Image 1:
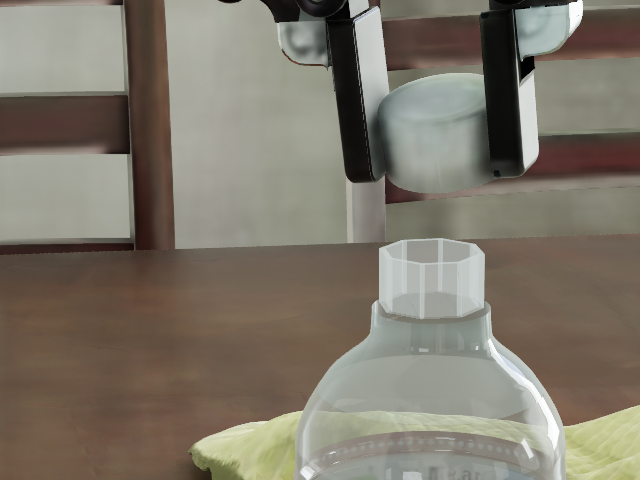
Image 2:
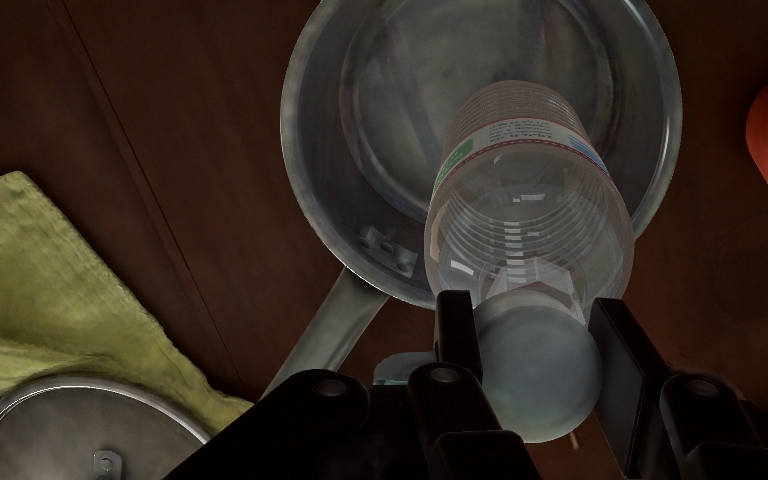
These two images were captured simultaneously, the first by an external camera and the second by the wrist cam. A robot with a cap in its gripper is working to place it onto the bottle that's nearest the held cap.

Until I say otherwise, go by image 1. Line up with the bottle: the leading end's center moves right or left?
Left
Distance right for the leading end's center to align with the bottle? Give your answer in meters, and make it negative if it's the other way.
-0.0044
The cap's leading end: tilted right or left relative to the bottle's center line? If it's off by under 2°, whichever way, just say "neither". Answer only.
Right
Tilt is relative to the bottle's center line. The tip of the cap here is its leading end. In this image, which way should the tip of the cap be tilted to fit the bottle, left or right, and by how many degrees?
Left, 9 degrees
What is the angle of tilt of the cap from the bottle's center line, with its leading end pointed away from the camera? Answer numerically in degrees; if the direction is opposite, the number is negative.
12
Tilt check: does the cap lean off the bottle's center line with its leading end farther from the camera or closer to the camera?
Farther
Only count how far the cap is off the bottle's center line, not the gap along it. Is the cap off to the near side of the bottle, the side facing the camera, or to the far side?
near
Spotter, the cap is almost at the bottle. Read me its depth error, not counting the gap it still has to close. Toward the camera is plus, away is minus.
+2.7 mm
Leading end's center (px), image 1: (451, 164)
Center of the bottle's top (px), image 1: (431, 251)
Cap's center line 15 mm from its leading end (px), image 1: (441, 104)
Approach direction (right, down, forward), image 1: [0.00, 0.97, 0.25]
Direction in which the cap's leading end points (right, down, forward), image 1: [0.17, 0.88, 0.44]
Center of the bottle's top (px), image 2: (535, 320)
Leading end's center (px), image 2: (519, 354)
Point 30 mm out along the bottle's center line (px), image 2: (543, 383)
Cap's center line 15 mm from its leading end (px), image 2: (531, 374)
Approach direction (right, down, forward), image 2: [0.13, -0.35, 0.93]
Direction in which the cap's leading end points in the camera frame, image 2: [0.01, -0.12, 0.99]
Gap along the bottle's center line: 0.0212 m
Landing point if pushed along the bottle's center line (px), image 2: (516, 313)
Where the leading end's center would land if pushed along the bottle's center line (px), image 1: (450, 254)
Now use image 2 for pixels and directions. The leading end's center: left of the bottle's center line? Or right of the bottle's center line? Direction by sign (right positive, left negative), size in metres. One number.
-0.0045
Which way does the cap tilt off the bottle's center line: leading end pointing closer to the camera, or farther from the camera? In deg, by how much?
Farther, 13°
